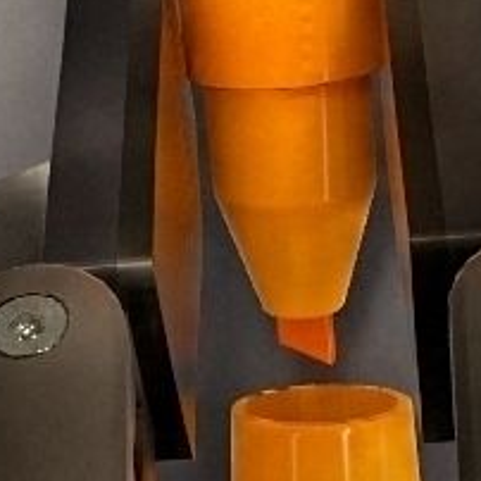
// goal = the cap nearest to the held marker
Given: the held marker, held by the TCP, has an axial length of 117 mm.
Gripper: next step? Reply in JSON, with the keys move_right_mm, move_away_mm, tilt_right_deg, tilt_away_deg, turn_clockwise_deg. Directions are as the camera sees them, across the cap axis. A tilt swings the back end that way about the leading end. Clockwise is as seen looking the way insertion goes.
{"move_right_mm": 0.4, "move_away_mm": 1.9, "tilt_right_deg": 1, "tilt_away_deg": 9, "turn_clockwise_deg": 0}
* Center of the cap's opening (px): (320,403)
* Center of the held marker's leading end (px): (314,361)
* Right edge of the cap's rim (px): (399,400)
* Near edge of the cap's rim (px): (322,422)
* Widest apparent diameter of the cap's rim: 153 px
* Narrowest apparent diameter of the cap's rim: 36 px
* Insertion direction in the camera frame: [0.06, 0.99, 0.10]
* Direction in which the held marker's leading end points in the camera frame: [0.10, 0.96, 0.25]
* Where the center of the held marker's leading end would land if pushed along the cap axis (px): (317,409)
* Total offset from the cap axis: 2 mm
